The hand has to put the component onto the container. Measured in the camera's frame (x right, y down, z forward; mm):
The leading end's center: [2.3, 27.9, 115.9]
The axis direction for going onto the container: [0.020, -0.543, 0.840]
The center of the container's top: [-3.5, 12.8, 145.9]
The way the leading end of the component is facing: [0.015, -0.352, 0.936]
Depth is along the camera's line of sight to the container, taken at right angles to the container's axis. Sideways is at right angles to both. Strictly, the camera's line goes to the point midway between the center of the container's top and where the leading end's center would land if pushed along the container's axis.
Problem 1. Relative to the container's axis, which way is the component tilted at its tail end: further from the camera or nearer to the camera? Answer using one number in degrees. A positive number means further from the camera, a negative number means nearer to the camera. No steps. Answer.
-12
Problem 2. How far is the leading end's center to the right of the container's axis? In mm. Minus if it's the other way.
6.3
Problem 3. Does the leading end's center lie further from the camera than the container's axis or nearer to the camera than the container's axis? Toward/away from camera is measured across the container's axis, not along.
Nearer
